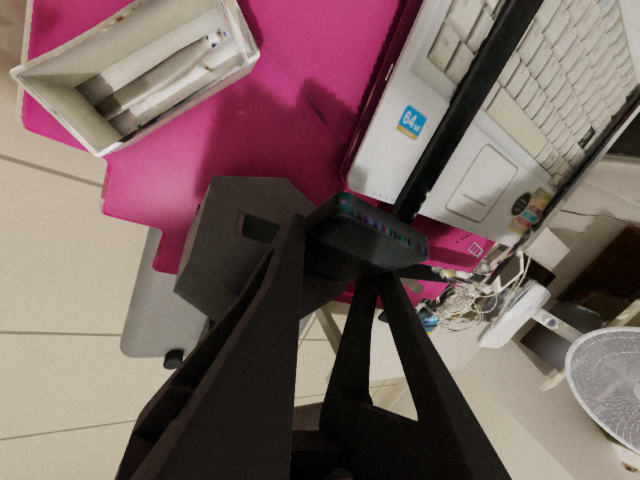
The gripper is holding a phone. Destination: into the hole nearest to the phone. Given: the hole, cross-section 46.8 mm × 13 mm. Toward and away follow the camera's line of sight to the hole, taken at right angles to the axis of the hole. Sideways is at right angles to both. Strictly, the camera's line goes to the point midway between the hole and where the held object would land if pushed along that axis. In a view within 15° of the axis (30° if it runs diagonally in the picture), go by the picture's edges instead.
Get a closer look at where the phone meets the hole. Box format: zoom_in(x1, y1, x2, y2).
zoom_in(190, 160, 420, 390)
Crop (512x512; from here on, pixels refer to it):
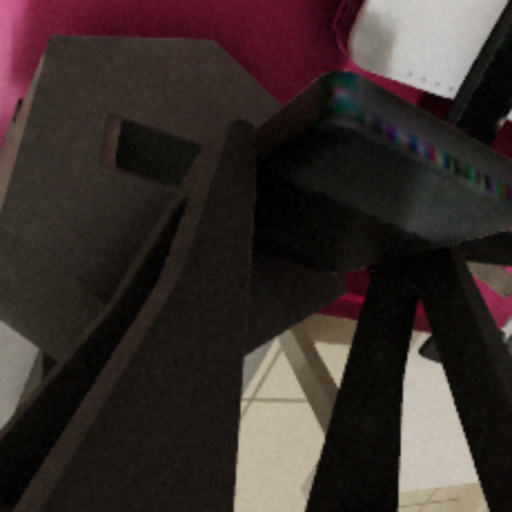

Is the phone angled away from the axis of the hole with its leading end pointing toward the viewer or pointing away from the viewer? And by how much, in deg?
10° away

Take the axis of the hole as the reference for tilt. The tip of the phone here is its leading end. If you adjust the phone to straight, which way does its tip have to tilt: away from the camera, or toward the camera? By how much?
Toward the camera, 10 degrees

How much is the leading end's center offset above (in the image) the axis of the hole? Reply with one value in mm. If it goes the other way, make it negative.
-19.4

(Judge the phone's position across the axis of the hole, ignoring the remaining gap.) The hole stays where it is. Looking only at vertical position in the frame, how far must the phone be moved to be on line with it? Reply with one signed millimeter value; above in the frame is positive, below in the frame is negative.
+19.4 mm

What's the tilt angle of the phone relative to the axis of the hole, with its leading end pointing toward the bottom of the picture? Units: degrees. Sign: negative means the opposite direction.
-4

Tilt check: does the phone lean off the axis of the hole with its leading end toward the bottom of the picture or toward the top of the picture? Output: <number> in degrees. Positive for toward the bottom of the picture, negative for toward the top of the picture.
-4

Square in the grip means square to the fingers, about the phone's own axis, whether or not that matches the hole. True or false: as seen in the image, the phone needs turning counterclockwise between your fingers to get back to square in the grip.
False

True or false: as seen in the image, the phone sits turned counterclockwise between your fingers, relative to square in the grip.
True

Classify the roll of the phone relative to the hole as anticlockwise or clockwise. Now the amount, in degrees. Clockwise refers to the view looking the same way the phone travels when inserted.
6° clockwise

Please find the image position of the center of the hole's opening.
[211, 172]

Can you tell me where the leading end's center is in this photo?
[263, 235]

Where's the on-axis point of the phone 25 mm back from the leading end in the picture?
[328, 205]

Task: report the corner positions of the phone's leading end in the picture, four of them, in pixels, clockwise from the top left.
[186, 189], [334, 242], [331, 276], [177, 227]

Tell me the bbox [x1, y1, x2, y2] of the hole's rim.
[114, 119, 289, 218]

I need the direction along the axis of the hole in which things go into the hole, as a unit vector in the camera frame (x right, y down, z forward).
[-0.60, 0.46, 0.65]

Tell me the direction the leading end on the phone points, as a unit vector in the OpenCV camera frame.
[-0.54, 0.32, 0.78]

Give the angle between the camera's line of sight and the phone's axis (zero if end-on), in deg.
33

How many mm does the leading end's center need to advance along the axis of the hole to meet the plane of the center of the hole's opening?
5.2 mm

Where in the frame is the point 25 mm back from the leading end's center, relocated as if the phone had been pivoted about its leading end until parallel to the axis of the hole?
[334, 187]
